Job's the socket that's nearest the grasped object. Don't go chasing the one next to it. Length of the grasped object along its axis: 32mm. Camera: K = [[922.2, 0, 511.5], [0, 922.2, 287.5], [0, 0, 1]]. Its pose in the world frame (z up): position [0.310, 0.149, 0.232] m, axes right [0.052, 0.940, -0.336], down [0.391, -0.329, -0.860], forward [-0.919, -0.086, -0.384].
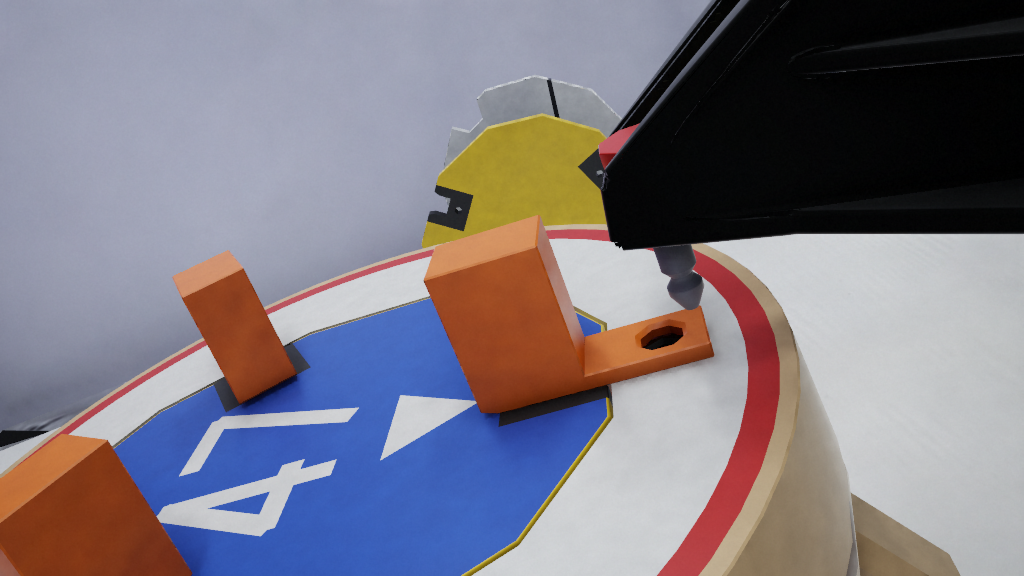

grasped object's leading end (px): [692, 307]
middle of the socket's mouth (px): [660, 334]
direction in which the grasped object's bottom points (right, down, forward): [0.36, 0.85, 0.39]
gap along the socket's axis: 6 mm
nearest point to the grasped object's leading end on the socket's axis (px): [651, 306]
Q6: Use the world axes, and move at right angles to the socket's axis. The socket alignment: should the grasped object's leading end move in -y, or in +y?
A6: -y
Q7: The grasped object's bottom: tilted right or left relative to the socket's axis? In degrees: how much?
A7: right, 1 degree
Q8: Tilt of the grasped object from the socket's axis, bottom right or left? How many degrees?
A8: right, 1 degree
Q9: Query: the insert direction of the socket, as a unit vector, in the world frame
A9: [0.00, 0.00, -1.00]
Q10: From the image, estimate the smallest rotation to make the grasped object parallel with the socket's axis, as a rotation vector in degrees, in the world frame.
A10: [-1, 0, 0]
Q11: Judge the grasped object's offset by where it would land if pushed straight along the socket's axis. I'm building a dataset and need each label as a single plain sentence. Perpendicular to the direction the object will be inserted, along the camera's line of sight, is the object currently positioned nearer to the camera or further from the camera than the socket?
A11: It is positioned nearer to the camera.
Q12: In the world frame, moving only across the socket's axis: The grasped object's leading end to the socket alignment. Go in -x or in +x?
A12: -x
